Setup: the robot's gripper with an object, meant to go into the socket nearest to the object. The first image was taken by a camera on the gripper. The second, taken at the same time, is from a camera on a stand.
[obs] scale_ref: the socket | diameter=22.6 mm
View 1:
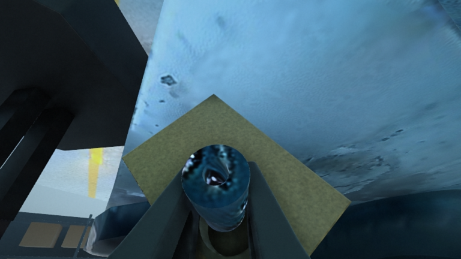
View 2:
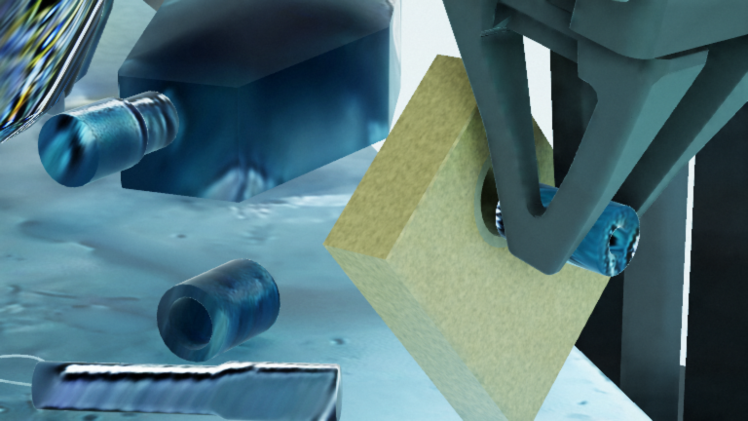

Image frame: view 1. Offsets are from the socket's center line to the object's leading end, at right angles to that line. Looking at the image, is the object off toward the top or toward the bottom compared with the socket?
It's off toward the top of the image.
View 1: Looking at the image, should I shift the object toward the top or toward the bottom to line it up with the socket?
Shift it toward the bottom of the image.
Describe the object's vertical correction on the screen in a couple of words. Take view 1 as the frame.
Move it down
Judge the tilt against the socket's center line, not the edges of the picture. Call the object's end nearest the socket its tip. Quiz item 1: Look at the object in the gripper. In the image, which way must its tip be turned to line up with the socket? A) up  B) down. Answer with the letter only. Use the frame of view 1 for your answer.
A
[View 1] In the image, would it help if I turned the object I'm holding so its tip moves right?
Yes
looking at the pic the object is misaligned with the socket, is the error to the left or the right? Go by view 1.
to the left
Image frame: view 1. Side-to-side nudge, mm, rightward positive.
1.5 mm
